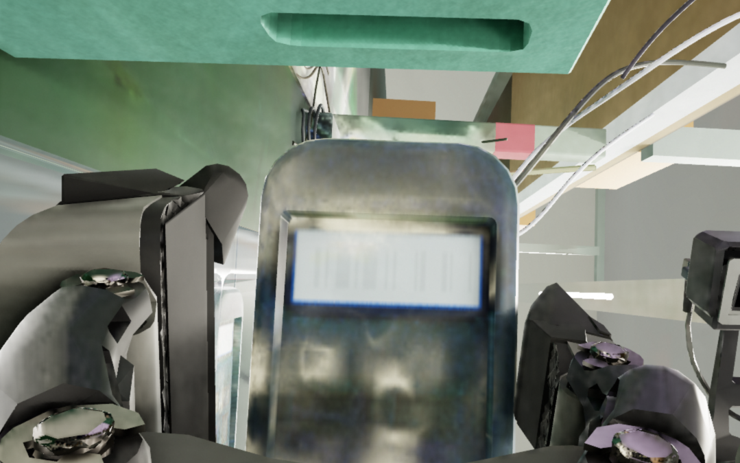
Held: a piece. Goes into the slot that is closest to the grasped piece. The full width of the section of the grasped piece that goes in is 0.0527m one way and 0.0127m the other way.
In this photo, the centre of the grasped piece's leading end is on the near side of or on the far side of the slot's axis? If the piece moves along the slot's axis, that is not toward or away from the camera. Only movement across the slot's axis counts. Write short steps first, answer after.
Leading end at (393, 143), slot at (397, 33)
Gap along the axis ≈ 22.5 mm
Pushed straight in, it lands at (398, 41)
Its miss has a component of 7.5 px to the far side
Scale that way ≈ 2.01 px/mm
Offset = 7.5 / 2.01 = 3.7 mm
=> far side
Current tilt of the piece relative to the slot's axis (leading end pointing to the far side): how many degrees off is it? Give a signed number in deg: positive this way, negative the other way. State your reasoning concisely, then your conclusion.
Leading end at (393, 143)
50 mm back along its center line: (384, 383)
If it were straight, that would be at (383, 383)
The difference has a component of 0.0 px to the near side
At about 0.67 px/mm, that's 0.0 / 0.67 = 0.0 mm
Its rear end leans asin(0.0 / 50) = 0° that way
=> 0
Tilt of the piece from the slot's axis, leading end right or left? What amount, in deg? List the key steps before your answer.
Leading end at (393, 143)
50 mm back along its center line: (384, 383)
If it were straight, that would be at (383, 383)
The difference has a component of 1.1 px right
At about 4.93 px/mm, that's 1.1 / 4.93 = 0.2 mm
Its rear end leans asin(0.2 / 50) = 0° that way
=> 0°
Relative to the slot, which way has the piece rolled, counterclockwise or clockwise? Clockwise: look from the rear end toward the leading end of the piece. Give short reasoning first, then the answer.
Across its leading end, its midline runs from (301, 139) to (485, 146)
Matched to the slot, that would run from (302, 140) to (485, 145)
So it's rolled about 2° clockwise
=> clockwise
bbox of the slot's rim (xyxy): [253, 12, 535, 52]
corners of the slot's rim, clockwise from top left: (253, 12), (535, 20), (525, 52), (275, 45)
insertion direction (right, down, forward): [0.04, -0.99, 0.11]
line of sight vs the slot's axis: 66°
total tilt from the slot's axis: 0°
